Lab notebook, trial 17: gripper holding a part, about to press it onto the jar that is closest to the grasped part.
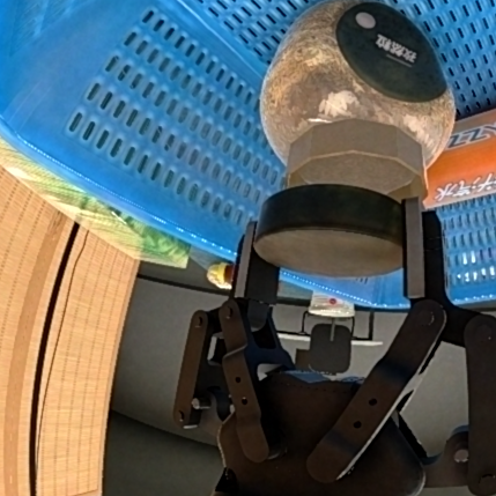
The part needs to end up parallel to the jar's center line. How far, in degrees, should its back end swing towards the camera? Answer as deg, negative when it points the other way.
-1
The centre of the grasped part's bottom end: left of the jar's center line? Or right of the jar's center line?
Left
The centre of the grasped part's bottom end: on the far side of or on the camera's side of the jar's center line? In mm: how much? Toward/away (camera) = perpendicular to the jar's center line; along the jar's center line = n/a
Far side, 14.7 mm
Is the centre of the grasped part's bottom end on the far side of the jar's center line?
Yes
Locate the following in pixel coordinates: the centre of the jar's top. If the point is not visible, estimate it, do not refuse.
(355, 194)
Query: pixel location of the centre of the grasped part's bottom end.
(335, 221)
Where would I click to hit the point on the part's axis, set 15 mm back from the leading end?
(332, 254)
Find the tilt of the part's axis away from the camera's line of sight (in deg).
66 degrees
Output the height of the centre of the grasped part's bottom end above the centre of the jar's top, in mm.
5.9 mm
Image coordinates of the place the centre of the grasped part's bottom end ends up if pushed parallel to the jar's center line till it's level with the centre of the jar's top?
(336, 209)
